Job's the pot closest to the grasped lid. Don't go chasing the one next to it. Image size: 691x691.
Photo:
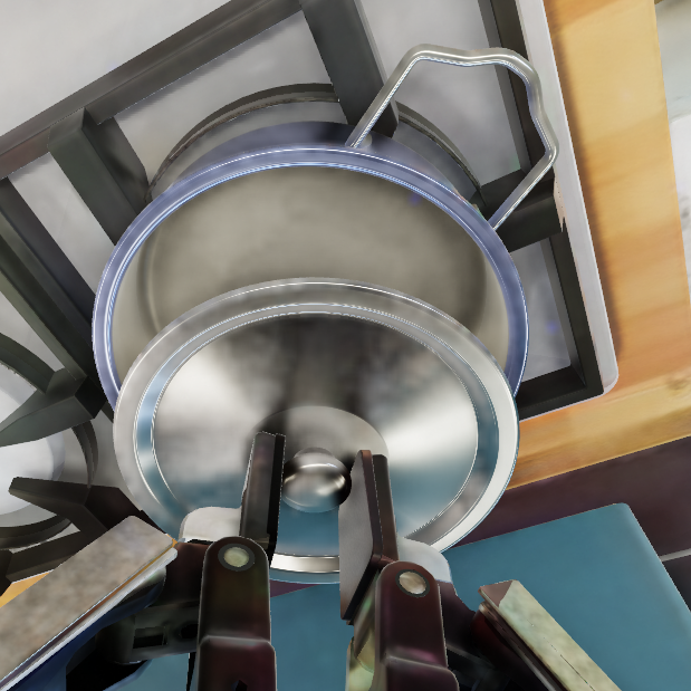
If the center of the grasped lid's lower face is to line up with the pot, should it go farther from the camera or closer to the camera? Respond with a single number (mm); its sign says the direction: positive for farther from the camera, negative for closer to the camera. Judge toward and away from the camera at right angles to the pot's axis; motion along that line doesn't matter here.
-23.9
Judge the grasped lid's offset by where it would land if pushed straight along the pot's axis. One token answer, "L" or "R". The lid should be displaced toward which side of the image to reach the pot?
L
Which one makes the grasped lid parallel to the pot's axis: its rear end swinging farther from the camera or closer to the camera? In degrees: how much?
0°
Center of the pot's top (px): (308, 372)
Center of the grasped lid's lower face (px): (314, 452)
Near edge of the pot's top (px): (313, 146)
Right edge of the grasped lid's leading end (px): (486, 456)
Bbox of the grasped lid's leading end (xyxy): [143, 300, 487, 560]
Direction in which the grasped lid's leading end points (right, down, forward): [0.03, -0.69, 0.73]
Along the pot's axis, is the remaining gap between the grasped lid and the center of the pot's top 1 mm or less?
Yes
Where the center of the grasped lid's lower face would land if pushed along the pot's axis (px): (314, 450)
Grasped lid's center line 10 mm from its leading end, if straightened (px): (314, 479)
